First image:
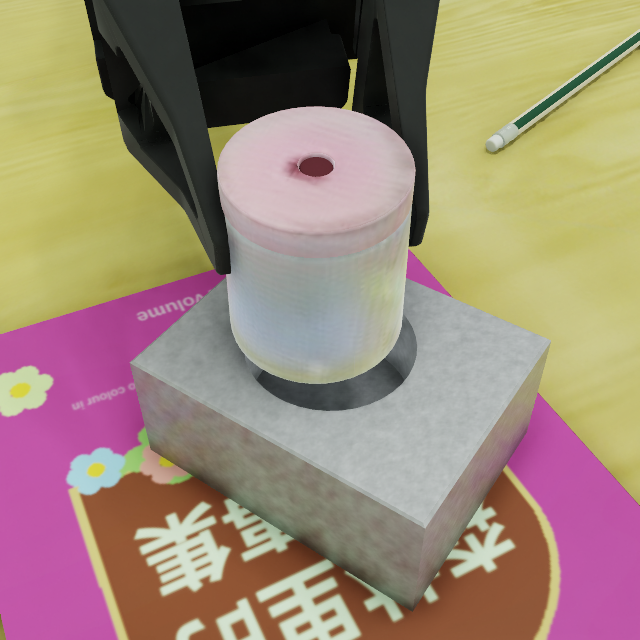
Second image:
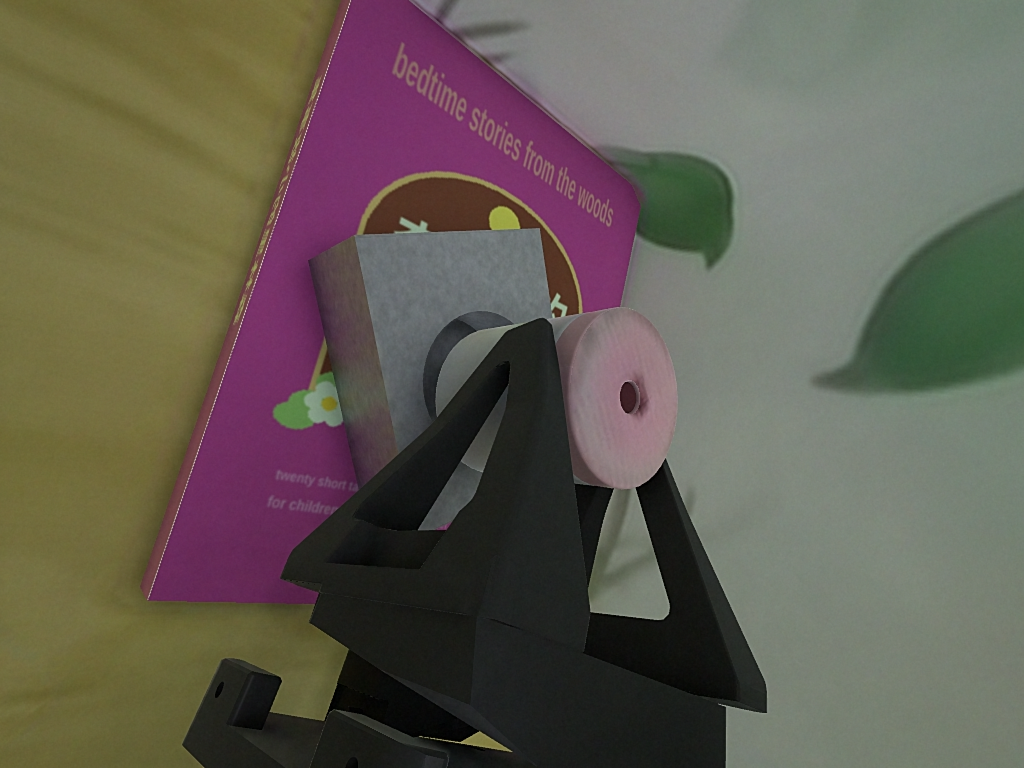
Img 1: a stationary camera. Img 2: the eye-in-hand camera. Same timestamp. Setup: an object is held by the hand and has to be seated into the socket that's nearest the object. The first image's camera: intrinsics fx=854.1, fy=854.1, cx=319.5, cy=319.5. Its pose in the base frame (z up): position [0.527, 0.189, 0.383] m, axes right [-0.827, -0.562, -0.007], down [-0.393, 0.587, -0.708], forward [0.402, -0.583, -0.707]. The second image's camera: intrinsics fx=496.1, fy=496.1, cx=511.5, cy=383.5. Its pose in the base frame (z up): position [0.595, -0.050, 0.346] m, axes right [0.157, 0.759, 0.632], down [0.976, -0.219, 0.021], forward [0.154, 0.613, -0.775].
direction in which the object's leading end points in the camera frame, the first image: [0.00, 0.65, 0.76]
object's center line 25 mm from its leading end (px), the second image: [546, 399]

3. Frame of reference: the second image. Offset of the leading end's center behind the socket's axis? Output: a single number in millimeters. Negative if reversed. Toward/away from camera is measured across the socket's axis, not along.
-0.1
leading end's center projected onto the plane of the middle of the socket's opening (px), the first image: [316, 331]

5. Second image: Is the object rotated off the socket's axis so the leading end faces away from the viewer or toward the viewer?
toward
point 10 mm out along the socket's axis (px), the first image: [330, 318]
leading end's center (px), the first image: [316, 317]
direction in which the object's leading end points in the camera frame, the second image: [-0.66, 0.04, 0.75]
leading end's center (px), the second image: [493, 400]
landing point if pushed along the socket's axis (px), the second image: [484, 399]

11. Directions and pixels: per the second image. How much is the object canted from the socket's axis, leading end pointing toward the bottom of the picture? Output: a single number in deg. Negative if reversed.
+3.6

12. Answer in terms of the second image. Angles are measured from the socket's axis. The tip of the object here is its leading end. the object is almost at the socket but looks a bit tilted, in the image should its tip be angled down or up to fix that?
its tip should be angled up.
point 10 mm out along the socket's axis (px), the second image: [503, 382]
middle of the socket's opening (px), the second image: [485, 381]
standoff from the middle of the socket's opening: 5.4 mm
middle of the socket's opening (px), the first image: [330, 343]
